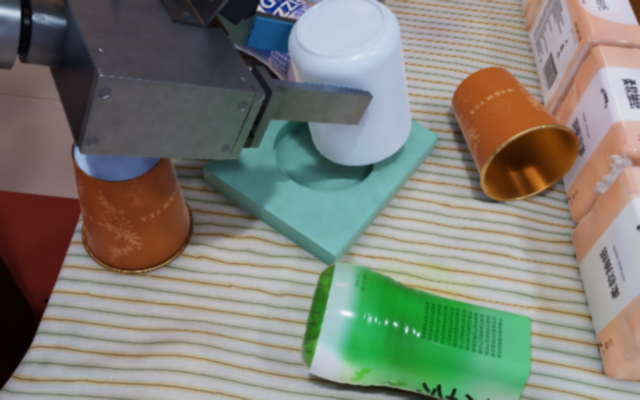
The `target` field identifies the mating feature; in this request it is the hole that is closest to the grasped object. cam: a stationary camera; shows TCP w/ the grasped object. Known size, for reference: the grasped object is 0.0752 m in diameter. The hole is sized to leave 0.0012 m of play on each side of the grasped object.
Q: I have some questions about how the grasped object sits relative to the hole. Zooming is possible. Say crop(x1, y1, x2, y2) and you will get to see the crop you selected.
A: crop(230, 0, 540, 310)
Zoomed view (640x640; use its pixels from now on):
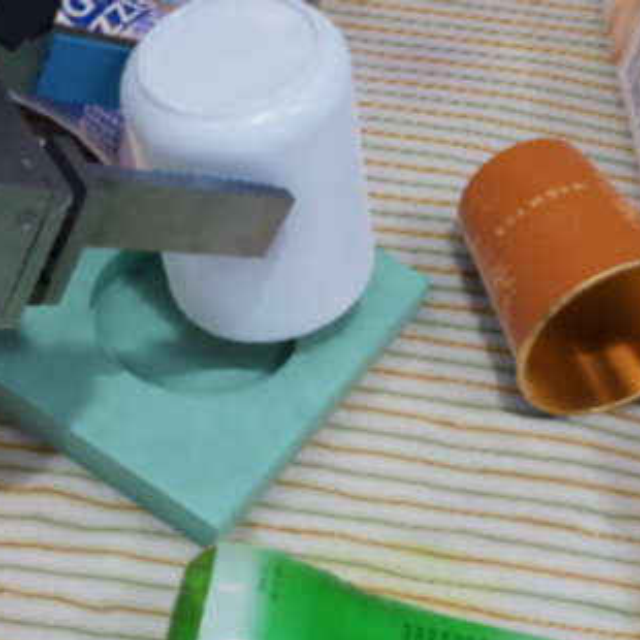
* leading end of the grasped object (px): (270, 263)
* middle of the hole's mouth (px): (196, 309)
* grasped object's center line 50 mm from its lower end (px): (250, 162)
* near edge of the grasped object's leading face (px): (258, 343)
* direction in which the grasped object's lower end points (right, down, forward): [0.19, 0.58, 0.79]
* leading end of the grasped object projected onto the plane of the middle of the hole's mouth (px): (266, 282)
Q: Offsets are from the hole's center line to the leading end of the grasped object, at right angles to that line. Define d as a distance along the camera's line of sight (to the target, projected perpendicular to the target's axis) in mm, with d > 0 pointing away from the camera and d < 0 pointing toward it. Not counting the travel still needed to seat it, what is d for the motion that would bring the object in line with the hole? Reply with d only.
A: -19.3
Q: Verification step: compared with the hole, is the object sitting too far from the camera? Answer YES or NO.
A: YES
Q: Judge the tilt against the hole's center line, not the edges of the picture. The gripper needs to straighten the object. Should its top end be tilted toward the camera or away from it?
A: away
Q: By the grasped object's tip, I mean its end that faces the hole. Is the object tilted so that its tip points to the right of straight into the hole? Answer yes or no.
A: yes
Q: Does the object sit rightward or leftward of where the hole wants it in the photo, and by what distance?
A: Rightward, 23.5 mm
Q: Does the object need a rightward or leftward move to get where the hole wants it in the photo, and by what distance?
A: Leftward, 23.5 mm
